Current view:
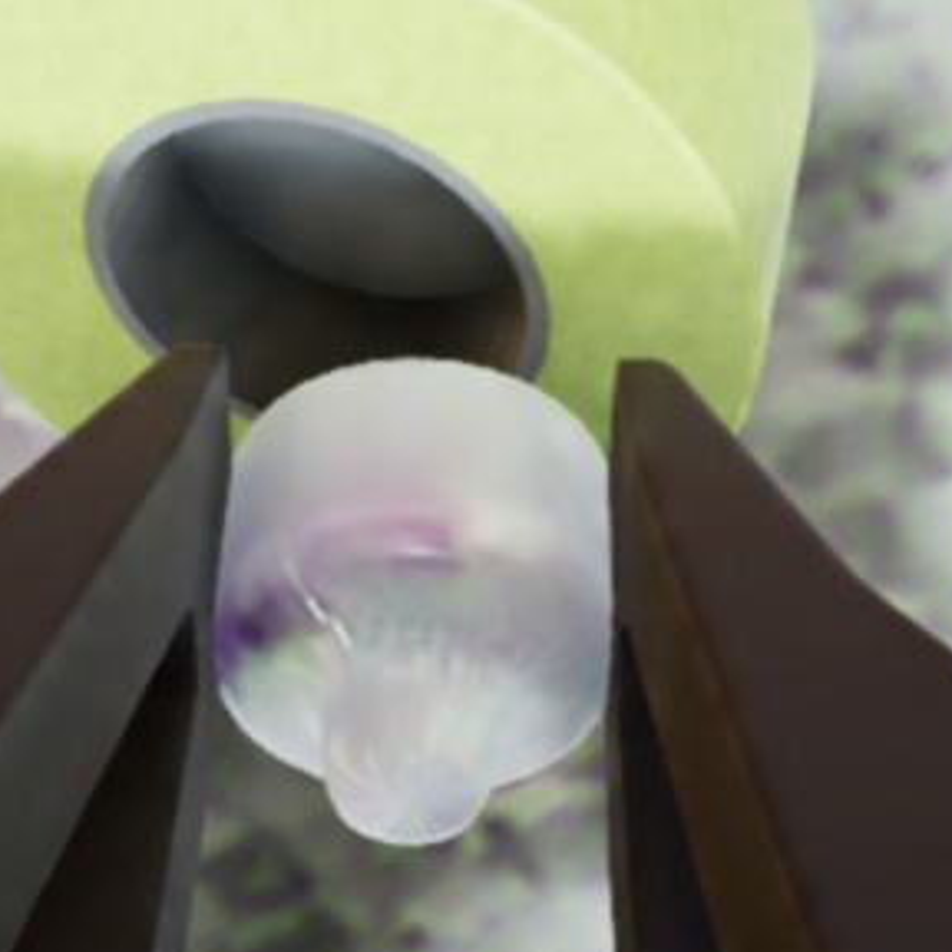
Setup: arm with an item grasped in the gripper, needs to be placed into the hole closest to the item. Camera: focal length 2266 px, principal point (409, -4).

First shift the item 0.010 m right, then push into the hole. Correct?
Not yet. That move goes the wrong way. Swing the item's tail end 11° left and 7° farther from the camera, pivoting on its leading end. Shift the item 0.010 m left. Then slide it straight in.
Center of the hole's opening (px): (312, 284)
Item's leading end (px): (421, 493)
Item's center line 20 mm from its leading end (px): (407, 789)
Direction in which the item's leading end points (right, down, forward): [0.04, -0.57, 0.82]
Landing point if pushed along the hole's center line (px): (468, 348)
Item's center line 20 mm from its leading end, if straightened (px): (323, 795)
